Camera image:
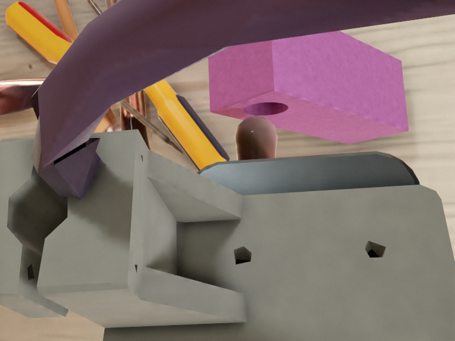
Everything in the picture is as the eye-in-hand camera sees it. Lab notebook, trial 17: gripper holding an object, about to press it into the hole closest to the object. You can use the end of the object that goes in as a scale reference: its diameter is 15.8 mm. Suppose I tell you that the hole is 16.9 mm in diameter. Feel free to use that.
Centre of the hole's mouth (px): (265, 109)
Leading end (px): (255, 117)
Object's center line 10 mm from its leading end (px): (256, 141)
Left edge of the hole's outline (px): (243, 110)
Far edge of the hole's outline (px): (265, 115)
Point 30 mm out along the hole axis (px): (270, 187)
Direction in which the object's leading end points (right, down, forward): [-0.04, -0.95, 0.30]
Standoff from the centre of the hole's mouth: 2.8 mm
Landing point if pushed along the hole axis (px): (254, 109)

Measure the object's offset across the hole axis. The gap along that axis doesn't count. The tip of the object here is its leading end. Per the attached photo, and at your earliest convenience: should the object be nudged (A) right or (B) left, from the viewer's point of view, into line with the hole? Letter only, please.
A

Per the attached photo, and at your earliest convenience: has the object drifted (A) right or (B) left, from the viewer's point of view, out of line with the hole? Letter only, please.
B

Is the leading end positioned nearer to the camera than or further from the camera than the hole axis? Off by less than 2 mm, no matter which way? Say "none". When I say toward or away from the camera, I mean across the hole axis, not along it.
none

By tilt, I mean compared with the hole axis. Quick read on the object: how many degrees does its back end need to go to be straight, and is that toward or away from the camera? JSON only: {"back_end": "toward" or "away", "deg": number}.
{"back_end": "away", "deg": 7}

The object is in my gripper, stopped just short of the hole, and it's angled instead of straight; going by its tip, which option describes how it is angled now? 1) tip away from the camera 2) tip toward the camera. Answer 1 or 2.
1
